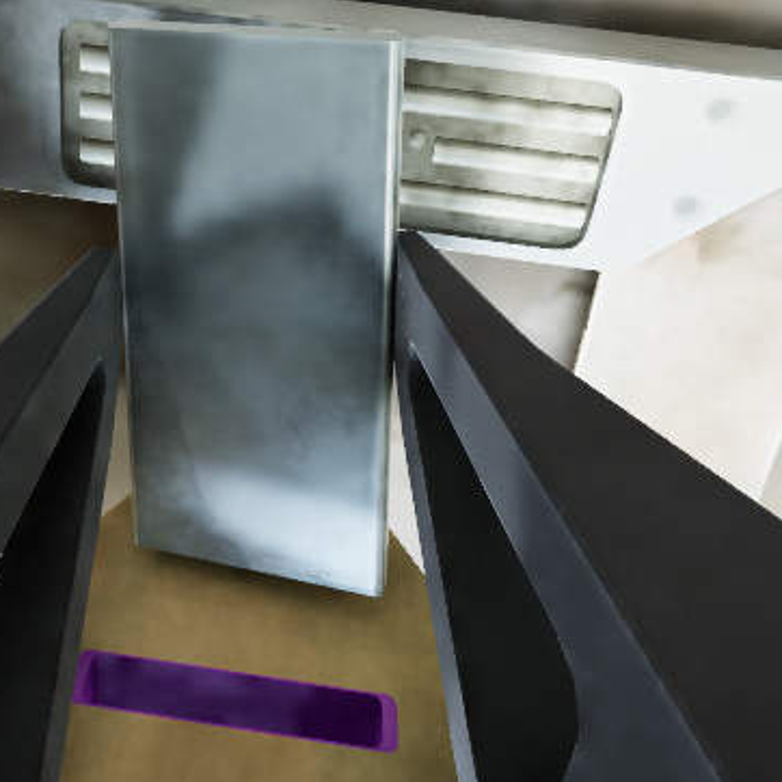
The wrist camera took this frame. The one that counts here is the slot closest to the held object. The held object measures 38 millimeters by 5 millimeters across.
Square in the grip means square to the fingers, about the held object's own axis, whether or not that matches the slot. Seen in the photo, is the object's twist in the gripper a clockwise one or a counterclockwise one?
It's a clockwise twist.

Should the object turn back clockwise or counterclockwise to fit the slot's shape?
counterclockwise

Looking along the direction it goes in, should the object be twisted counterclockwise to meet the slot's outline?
Yes.

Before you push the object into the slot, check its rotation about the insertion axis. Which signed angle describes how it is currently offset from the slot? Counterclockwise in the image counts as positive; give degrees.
-8°

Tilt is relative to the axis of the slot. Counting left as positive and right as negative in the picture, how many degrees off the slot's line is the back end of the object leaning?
4°

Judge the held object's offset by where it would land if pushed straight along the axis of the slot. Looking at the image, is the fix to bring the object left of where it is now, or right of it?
The fix is to bring it left.

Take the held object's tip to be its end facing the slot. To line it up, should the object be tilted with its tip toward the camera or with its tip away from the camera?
Tilt it 5° with its tip away from the camera.

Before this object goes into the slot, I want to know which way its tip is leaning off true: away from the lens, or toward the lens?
Toward the lens

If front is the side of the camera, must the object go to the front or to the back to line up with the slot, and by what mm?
To the front, 16.8 mm.
